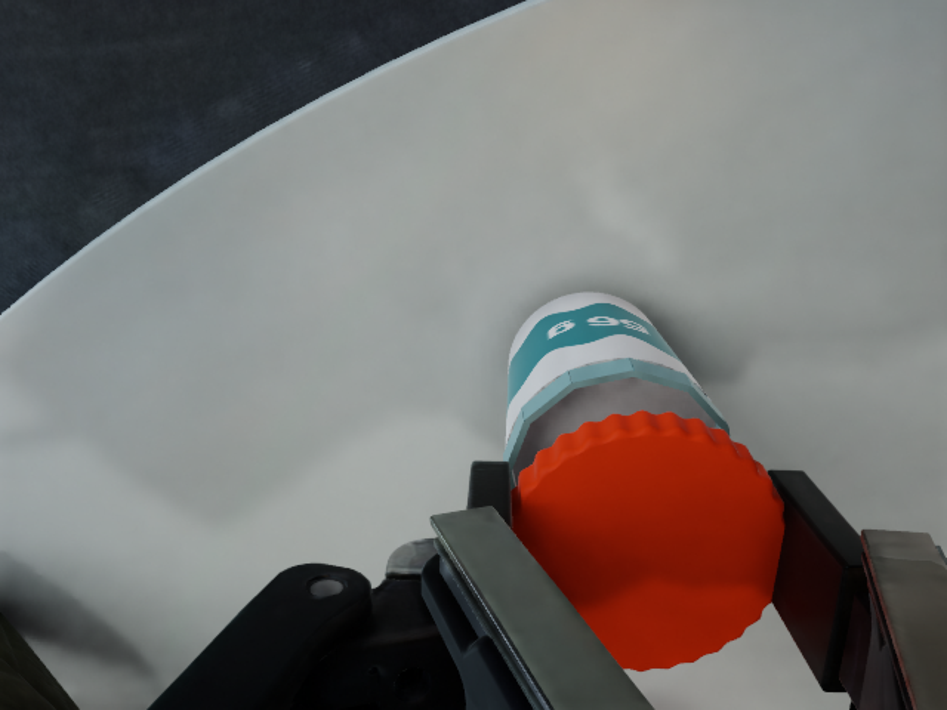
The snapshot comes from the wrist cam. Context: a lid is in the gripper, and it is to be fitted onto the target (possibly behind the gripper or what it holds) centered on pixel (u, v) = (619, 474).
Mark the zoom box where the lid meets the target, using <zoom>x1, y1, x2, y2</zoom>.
<zoom>430, 200, 940, 710</zoom>
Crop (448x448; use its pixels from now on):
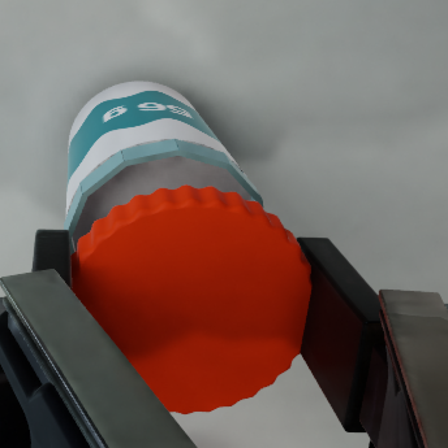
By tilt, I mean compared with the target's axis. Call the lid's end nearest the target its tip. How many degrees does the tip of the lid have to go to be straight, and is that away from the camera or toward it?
4°, toward the camera
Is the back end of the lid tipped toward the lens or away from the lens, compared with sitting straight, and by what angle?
Toward the lens, 4°
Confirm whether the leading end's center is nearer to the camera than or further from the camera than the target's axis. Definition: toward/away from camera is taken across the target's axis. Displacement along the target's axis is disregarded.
further
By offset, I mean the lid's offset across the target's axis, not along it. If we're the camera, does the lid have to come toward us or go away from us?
toward us
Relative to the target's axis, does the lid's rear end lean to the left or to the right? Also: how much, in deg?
left, 1°
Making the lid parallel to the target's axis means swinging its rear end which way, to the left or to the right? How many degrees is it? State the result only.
right, 1°
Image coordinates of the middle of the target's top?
(166, 241)
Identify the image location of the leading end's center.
(182, 294)
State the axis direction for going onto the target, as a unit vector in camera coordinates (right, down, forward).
[-0.02, -0.43, 0.90]
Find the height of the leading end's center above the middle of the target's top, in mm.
14.1 mm
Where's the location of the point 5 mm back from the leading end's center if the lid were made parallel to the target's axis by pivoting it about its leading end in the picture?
(187, 308)
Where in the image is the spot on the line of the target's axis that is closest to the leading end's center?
(178, 278)
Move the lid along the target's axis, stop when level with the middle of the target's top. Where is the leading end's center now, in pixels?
(170, 256)
